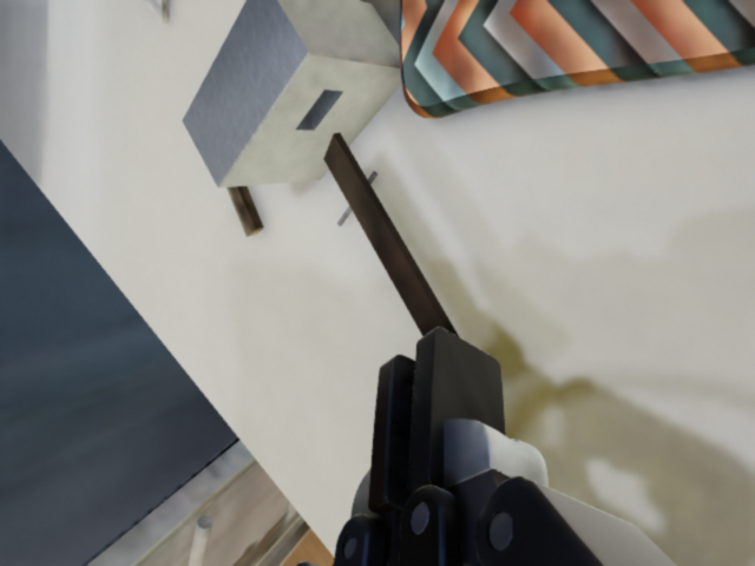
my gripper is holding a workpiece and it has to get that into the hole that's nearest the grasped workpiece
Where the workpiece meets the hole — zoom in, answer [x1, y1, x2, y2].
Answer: [210, 20, 450, 260]
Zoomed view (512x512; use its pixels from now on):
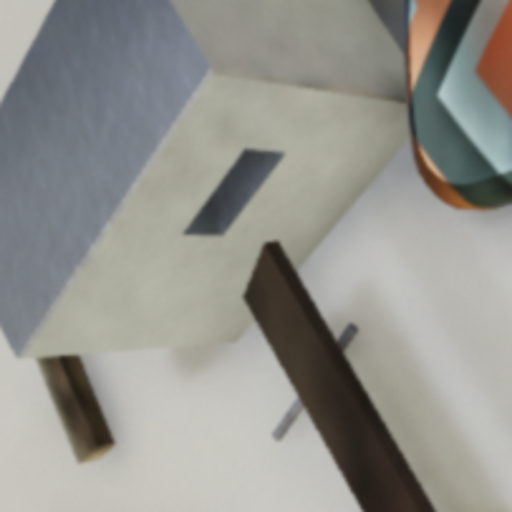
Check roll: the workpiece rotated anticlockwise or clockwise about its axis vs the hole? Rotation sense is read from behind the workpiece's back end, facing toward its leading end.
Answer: anticlockwise
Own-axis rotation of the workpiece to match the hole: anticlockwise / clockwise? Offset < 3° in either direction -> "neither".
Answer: clockwise
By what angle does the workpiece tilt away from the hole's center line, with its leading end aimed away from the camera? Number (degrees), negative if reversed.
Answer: 1
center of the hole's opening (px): (233, 194)
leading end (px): (258, 267)
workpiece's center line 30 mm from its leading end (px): (368, 457)
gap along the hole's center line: 10.6 mm
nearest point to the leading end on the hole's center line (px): (271, 257)
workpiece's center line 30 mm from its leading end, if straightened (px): (372, 457)
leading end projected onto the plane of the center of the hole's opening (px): (221, 204)
